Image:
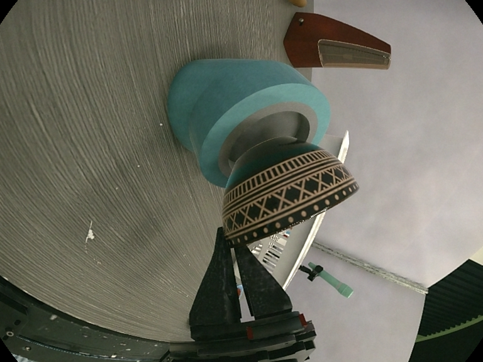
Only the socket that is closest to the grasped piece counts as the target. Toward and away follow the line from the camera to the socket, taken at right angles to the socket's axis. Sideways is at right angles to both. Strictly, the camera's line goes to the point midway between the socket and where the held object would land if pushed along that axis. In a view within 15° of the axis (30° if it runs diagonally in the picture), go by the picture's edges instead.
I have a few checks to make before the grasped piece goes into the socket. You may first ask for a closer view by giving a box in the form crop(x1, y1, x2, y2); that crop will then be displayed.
crop(110, 50, 330, 270)
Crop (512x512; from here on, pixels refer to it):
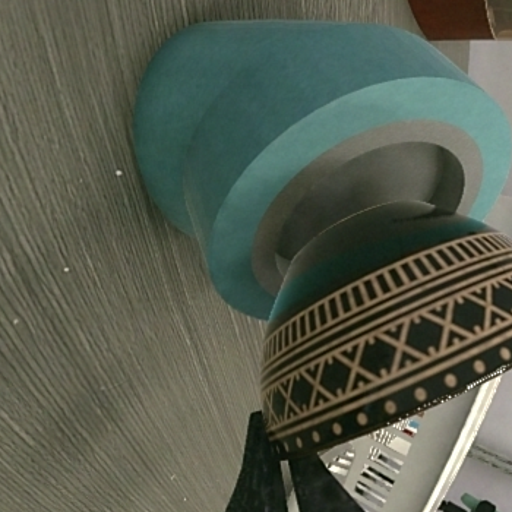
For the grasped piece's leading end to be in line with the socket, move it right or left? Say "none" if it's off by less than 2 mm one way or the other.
Right
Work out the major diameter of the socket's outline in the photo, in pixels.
211 px
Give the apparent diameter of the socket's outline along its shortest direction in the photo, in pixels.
117 px
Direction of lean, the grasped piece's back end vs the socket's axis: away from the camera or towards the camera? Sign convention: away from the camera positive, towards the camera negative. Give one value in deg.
14
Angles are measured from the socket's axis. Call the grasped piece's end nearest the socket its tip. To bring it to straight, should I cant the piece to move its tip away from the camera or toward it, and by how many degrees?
Tip away from the camera, 14°
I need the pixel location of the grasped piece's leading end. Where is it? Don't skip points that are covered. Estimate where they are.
[359, 239]
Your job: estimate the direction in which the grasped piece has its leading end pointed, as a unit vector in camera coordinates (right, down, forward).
[-0.38, -0.90, 0.23]
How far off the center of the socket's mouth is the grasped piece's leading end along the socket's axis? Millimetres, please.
8.2 mm
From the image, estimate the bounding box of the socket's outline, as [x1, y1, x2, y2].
[275, 141, 464, 291]
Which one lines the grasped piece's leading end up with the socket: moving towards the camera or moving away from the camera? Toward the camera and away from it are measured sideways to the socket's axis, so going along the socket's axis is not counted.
Away
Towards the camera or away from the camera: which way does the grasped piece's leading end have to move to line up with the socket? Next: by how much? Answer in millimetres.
Away, 11.2 mm
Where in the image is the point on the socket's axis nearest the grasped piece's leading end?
[385, 241]
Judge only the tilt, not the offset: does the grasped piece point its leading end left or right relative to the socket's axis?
Right
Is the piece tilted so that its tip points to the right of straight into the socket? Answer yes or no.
yes
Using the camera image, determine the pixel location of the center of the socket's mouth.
[375, 225]
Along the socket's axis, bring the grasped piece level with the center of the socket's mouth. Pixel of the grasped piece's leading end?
[349, 223]
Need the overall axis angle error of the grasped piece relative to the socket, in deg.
15°
